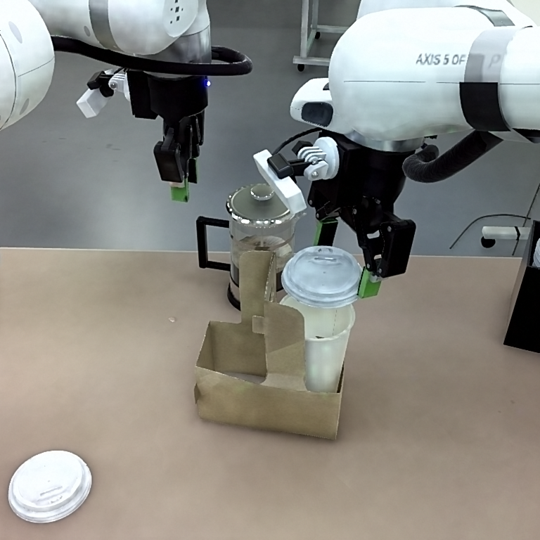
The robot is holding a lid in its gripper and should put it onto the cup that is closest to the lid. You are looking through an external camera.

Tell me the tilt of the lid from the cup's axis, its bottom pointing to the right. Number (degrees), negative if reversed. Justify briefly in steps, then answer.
Bottom at (323, 279)
10 mm back along its center line: (324, 272)
If it were straight, that would be at (324, 272)
The difference has a component of 0.1 px to the right
At about 0.92 px/mm, that's 0.1 / 0.92 = 0.1 mm
Its tail end leans asin(0.1 / 10) = 1° that way, so its bottom points to the left
Final answer: -1
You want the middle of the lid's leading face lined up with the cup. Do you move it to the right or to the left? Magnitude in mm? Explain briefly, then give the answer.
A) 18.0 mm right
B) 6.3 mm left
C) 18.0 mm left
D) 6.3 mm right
Bottom at (323, 279), cup at (315, 312)
Gap along the axis ≈ 44.4 mm
Pushed straight on, it lands at (321, 309)
Its miss has a component of 5.6 px to the right
Scale that way ≈ 0.89 px/mm
Offset = 5.6 / 0.89 = 6.3 mm
Final answer: B
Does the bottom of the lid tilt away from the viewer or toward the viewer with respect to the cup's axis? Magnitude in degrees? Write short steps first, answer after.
If it were straight, the lid would be seen about 50° from end-on
It's seen about 50° from end-on
Its tail end leans 50 - 50 = 0°
Final answer: 0°
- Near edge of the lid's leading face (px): (321, 308)
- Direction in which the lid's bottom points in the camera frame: [-0.02, 0.77, 0.64]
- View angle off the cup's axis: 48°
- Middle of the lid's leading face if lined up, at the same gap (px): (317, 282)
